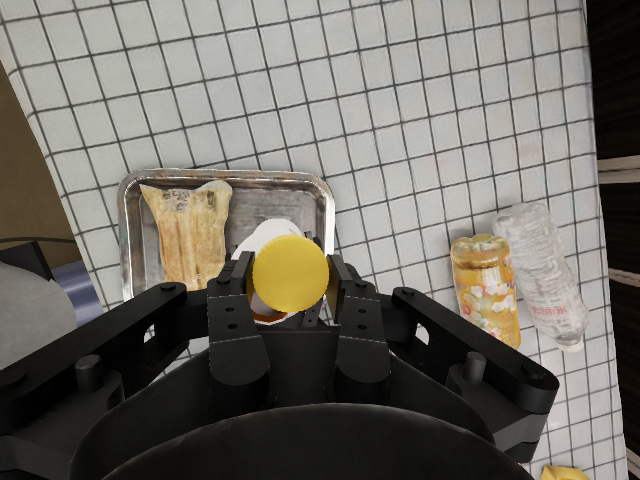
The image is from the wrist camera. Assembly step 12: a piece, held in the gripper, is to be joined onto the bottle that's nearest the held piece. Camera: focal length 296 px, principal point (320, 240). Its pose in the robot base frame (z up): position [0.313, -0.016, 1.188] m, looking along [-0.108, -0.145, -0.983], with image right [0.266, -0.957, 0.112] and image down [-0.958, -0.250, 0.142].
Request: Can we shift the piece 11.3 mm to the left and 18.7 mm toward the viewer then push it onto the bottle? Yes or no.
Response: No. That move goes the wrong way. Shift the piece 11.3 mm to the left and 18.7 mm away from the viewer. Then guide it straight on.
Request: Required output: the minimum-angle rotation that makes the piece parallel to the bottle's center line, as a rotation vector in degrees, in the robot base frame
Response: [0, 0, 0]
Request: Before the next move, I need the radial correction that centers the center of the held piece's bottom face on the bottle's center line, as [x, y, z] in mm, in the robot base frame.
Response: [-20.4, 7.8, 0.0]
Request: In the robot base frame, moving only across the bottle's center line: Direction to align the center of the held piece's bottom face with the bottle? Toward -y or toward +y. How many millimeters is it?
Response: 7.8 mm +y
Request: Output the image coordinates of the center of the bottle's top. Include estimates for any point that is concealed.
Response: (268, 296)
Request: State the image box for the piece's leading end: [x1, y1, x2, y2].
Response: [253, 234, 326, 305]
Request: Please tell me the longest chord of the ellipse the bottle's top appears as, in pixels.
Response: 60
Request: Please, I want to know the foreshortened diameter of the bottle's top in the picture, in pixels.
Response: 56
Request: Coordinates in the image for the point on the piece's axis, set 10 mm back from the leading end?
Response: (291, 274)
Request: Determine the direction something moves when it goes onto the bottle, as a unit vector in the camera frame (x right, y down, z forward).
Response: [-0.11, -0.14, 0.98]
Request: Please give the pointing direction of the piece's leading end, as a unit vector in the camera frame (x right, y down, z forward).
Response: [-0.12, -0.14, 0.98]
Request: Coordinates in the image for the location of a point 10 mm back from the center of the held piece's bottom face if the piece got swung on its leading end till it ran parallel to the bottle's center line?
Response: (291, 275)
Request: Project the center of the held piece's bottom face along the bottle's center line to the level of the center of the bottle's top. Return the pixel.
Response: (290, 266)
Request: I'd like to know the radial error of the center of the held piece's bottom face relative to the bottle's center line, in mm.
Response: 21.8
